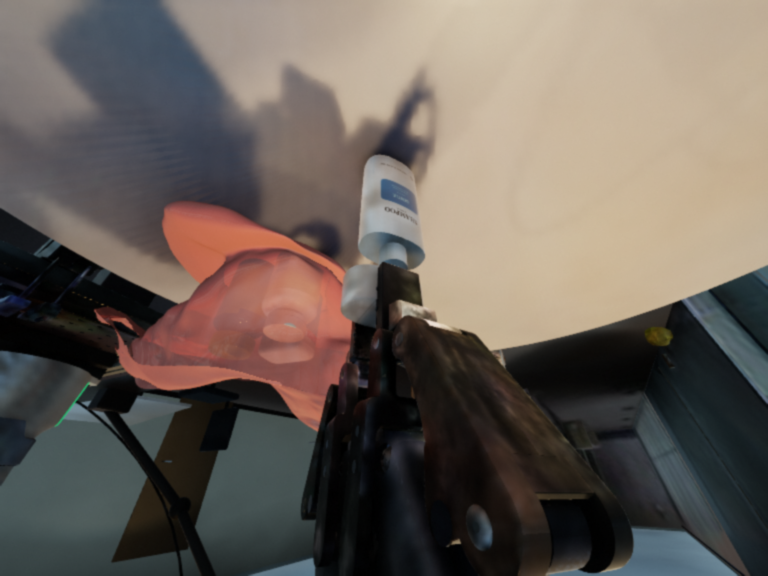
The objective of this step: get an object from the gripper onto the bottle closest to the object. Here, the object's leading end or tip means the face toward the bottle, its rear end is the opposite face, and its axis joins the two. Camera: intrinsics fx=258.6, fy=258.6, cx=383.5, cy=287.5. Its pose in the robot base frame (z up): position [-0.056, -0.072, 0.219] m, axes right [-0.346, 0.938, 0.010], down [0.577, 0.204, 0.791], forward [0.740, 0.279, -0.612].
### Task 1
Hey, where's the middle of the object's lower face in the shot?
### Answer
(383, 285)
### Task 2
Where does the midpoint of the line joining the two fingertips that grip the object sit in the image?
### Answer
(384, 288)
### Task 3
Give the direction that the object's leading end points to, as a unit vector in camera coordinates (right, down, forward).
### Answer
[-0.02, -0.79, 0.61]
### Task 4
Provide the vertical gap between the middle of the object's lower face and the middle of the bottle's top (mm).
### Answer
17 mm
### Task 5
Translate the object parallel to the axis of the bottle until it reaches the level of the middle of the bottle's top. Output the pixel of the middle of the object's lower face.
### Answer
(383, 262)
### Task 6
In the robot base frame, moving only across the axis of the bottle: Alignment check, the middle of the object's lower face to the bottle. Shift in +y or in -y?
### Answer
+y
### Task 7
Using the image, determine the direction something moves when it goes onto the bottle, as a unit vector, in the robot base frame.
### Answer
[0.00, 0.00, -1.00]
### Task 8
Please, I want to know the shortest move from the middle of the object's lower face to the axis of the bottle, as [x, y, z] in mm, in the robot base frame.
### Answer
[3.4, 7.6, 0.0]
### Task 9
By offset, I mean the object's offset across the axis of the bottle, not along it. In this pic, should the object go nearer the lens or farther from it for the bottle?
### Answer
Farther
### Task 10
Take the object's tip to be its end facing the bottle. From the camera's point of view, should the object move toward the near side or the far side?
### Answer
Toward the far side.
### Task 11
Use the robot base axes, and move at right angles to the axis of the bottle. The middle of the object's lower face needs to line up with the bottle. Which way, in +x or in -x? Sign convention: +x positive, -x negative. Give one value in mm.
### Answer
3
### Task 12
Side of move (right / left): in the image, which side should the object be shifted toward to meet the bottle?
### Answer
Right
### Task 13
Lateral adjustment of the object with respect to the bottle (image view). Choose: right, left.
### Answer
Right
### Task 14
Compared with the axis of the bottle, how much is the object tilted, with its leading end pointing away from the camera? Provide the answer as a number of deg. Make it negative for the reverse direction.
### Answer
0
